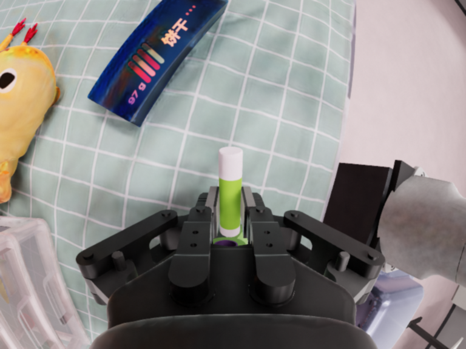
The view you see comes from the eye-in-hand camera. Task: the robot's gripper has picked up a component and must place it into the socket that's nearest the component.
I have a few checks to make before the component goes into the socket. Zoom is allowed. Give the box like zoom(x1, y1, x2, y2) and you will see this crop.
zoom(180, 160, 290, 270)
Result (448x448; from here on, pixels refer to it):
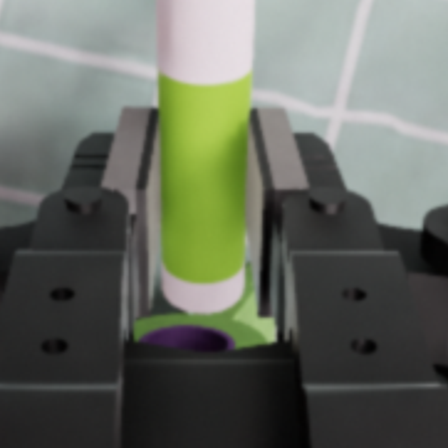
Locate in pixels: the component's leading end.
[203, 288]
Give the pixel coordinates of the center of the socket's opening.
[186, 343]
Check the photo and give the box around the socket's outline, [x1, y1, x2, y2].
[144, 327, 228, 361]
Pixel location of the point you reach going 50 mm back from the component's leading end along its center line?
[204, 68]
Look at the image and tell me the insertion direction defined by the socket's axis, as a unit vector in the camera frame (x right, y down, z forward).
[-0.01, 1.00, 0.10]
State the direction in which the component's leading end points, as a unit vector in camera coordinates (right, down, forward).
[-0.01, 0.90, 0.44]
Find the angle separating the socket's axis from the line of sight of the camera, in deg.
65.7 degrees
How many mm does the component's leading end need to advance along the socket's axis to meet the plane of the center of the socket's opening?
13 mm
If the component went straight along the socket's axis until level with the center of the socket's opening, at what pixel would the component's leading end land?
[202, 347]
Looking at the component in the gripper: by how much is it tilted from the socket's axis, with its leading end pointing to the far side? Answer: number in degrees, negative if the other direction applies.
+20.3
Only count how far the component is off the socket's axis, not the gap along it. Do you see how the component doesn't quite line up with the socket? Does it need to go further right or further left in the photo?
It needs to go further left.
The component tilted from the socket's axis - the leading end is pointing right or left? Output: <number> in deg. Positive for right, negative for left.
+0.1
